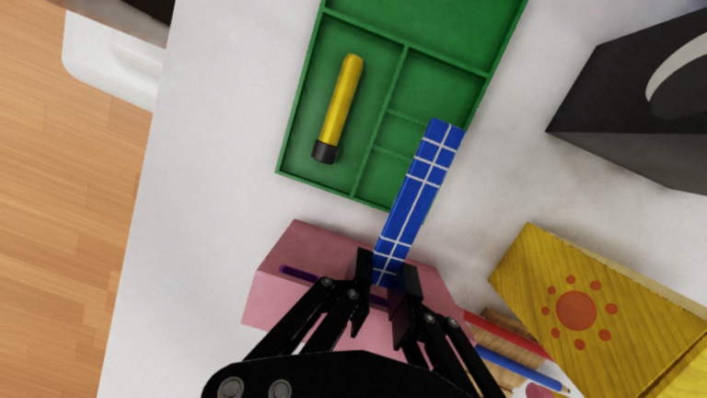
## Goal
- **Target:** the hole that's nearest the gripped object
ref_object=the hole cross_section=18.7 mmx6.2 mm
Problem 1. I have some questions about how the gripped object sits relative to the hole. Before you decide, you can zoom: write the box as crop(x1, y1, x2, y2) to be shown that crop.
crop(290, 170, 500, 380)
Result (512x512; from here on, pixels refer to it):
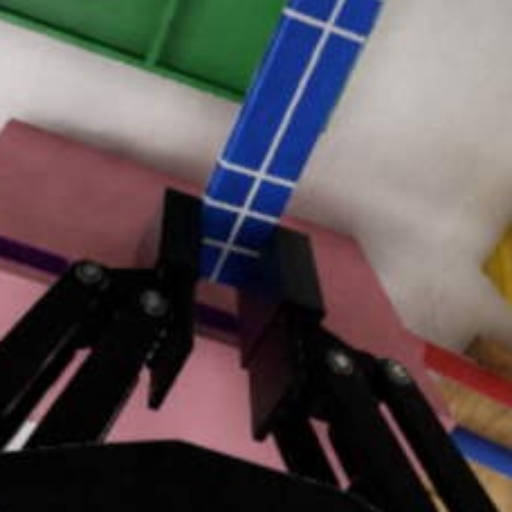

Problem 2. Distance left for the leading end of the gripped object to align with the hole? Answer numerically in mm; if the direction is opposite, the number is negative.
-1

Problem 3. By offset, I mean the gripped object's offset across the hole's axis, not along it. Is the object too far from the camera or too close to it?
Too close to the camera, by 4 mm.

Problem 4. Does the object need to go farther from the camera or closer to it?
Farther from the camera, by 4 mm.

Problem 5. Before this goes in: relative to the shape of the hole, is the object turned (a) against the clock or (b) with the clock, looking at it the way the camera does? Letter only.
a

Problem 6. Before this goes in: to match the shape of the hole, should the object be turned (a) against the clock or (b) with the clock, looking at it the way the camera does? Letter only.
b

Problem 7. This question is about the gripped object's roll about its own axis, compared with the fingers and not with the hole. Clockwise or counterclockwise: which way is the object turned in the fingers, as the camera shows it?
counterclockwise

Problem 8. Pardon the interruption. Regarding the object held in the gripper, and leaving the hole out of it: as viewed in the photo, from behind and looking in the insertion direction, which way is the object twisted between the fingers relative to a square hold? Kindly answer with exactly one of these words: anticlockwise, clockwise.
anticlockwise
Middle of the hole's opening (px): (197, 312)
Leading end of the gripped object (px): (208, 278)
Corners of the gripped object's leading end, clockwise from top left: (170, 263), (242, 282), (246, 293), (173, 275)
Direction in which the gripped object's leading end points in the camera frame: [-0.35, 0.90, 0.25]
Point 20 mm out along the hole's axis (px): (233, 233)
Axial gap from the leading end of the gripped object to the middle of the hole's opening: 11 mm
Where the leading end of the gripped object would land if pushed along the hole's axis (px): (189, 321)
